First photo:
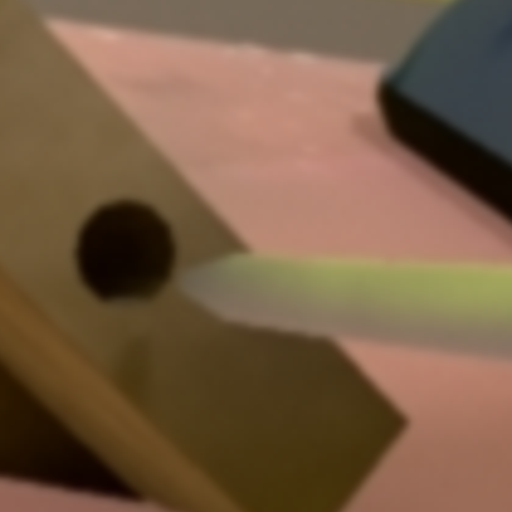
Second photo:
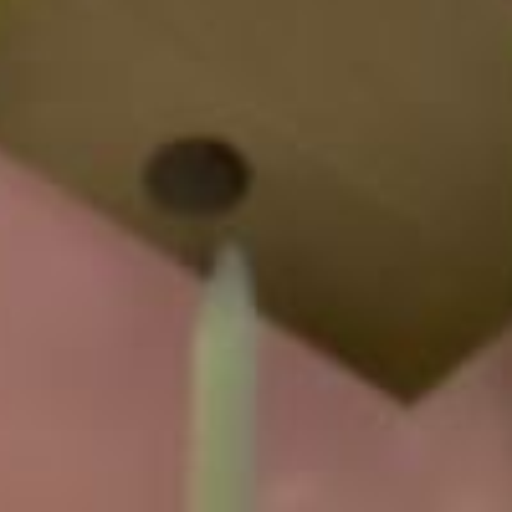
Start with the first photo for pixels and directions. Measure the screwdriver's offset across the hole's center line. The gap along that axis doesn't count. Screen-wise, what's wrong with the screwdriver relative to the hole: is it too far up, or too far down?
It's too far down on the screen.
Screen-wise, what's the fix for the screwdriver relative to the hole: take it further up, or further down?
Take it further up on the screen.
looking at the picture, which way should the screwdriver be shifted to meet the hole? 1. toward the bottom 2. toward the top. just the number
2
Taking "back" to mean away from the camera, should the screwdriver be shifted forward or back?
forward
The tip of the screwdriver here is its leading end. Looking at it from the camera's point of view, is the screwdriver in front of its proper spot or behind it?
behind
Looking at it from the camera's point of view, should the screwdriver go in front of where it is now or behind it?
front
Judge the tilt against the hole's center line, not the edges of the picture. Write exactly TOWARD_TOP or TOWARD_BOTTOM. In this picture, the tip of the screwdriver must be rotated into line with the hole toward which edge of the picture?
TOWARD_BOTTOM
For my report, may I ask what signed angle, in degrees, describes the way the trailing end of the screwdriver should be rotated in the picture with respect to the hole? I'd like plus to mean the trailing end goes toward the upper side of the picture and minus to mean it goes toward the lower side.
+2°
